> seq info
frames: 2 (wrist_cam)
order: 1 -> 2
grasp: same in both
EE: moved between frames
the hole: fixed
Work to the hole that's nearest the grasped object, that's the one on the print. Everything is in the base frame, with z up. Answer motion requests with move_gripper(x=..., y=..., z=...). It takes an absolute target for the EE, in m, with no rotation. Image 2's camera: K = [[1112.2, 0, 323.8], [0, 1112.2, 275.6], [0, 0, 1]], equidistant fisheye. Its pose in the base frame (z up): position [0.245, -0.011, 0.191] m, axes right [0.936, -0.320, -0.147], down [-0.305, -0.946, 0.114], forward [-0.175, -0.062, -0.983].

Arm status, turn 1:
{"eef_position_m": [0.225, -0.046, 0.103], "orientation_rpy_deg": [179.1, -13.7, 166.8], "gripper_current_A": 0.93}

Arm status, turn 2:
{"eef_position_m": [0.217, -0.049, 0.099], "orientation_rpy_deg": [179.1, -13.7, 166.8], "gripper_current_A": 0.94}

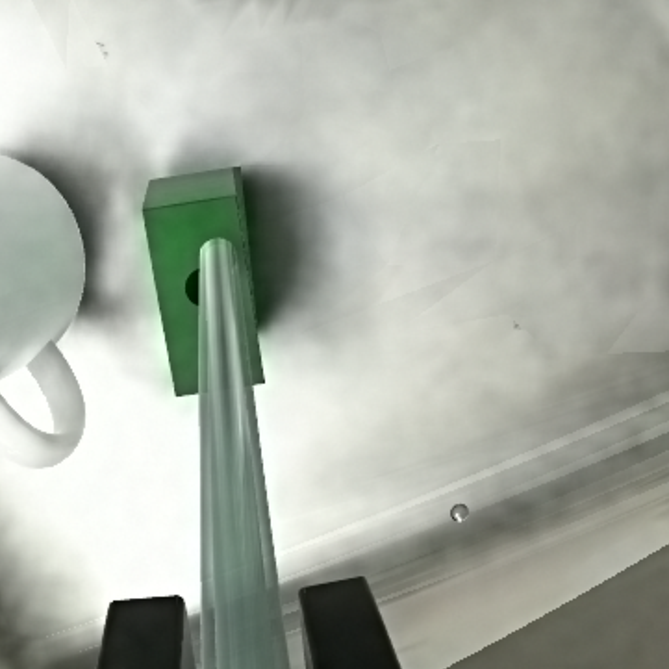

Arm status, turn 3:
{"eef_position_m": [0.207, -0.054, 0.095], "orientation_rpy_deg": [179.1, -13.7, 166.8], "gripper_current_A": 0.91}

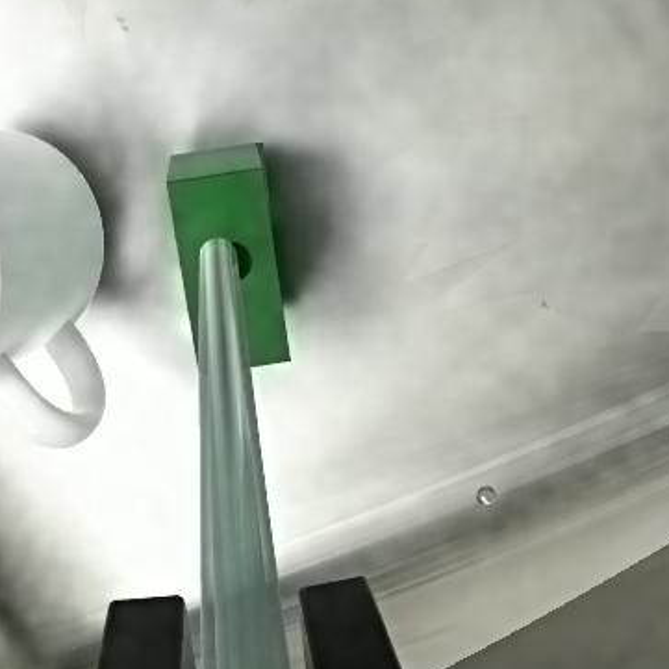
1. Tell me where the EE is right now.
[0.207, -0.054, 0.095]
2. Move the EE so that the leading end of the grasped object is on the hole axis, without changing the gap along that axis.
move_gripper(x=0.209, y=-0.058, z=0.094)
